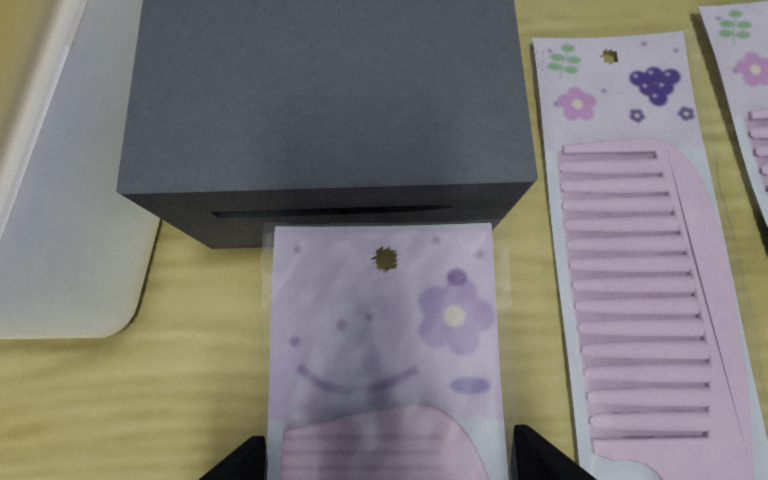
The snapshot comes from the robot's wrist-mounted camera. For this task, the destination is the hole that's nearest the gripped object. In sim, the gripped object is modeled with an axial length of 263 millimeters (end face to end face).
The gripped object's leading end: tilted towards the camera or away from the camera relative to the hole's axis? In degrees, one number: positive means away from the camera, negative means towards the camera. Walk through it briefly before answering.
If it were straight, the gripped object would be seen about 72° from end-on
It's seen about 74° from end-on
Its rear end leans 74 - 72 = 2° away from the camera, so its leading end points towards the camera
Answer: -2
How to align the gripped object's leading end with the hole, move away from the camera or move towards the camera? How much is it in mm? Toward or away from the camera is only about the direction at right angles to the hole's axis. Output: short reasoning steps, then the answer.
Leading end at (385, 220), hole at (333, 211)
Gap along the axis ≈ 3.6 mm
Pushed straight in, it lands at (384, 207)
Its miss has a component of 3.5 px towards the camera
Scale that way ≈ 1.2 px/mm
Offset = 3.5 / 1.2 = 2.9 mm
Answer: 2.9 mm away
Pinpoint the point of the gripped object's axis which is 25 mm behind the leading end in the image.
(387, 314)
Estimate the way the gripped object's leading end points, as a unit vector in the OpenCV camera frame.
[-0.03, -0.97, 0.22]
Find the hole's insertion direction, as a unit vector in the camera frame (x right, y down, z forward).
[-0.03, -0.97, 0.26]
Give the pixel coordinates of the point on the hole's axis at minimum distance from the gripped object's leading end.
(333, 224)
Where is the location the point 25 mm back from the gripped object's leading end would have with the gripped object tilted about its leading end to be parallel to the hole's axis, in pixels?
(388, 314)
